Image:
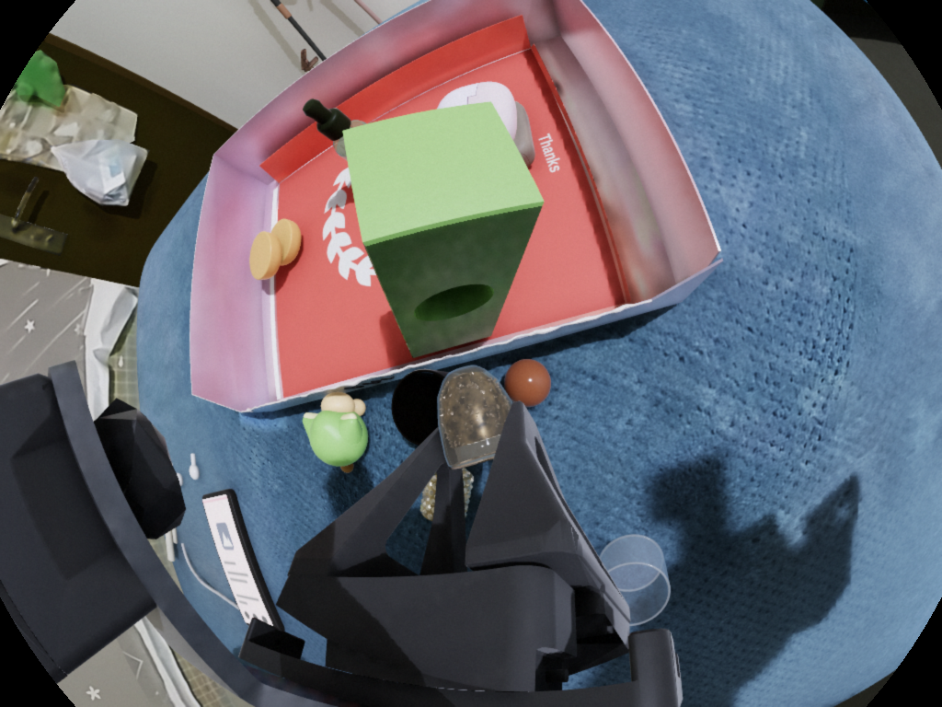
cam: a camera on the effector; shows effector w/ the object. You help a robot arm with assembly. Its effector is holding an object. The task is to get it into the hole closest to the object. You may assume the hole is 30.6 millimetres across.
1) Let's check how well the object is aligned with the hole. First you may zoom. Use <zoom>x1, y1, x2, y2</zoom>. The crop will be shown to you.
<zoom>290, 210, 570, 490</zoom>
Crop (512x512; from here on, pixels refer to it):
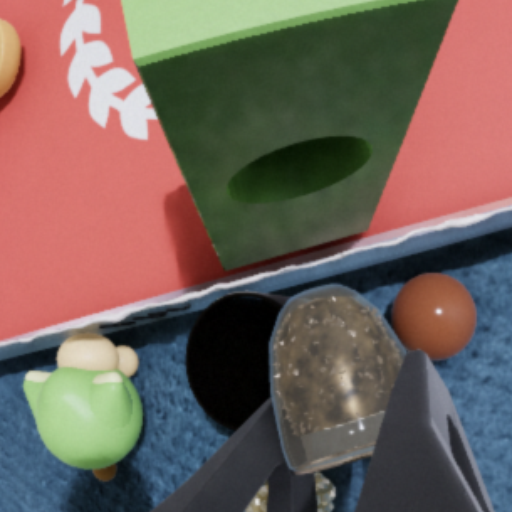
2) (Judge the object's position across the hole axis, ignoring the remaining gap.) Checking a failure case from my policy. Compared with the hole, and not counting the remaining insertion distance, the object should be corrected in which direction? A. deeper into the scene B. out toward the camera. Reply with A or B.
B
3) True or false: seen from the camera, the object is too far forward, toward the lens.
False
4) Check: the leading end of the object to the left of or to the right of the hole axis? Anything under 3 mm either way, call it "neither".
left
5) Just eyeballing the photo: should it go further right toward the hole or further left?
It should go further right.
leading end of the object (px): (314, 293)
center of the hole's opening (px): (300, 172)
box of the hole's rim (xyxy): [226, 136, 372, 203]
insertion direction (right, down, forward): [-0.29, -0.93, 0.20]
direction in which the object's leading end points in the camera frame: [-0.29, -0.93, 0.22]
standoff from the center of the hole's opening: 22.7 mm
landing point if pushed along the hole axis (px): (284, 193)
